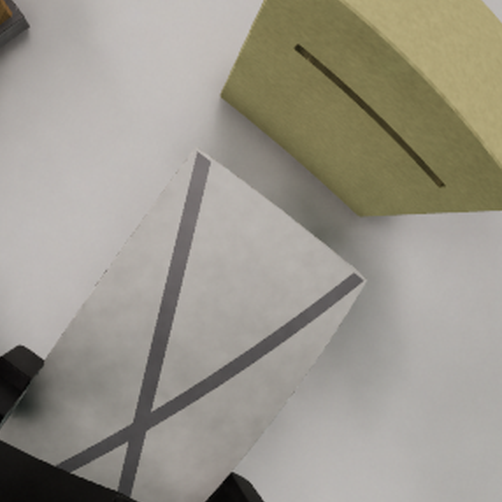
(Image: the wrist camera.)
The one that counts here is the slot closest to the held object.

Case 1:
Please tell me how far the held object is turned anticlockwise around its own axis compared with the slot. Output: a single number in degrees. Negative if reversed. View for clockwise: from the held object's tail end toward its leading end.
-1.4
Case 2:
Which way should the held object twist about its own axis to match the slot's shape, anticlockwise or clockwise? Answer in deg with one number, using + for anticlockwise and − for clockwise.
1.4
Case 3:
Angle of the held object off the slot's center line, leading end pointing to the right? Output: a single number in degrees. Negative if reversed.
-4.0
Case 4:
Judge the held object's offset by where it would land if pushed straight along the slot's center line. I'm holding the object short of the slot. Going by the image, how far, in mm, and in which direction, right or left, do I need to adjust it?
3.3 mm, right
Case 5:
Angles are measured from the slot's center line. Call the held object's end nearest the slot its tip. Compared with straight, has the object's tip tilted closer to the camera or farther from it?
Farther from the camera.
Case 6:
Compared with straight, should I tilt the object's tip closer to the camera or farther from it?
Closer to the camera.
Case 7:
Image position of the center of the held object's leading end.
[287, 216]
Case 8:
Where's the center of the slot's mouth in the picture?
[375, 117]
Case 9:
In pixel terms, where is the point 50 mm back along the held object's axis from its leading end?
[169, 385]
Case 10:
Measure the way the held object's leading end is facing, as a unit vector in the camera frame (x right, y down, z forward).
[0.58, -0.81, 0.08]
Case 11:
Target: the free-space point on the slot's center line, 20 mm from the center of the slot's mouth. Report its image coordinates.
[337, 171]
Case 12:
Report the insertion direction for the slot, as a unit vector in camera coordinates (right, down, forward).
[0.63, -0.78, 0.03]
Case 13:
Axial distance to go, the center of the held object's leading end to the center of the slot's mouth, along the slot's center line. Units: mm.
37.2 mm
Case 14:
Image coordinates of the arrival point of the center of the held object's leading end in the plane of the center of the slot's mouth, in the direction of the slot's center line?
[365, 109]
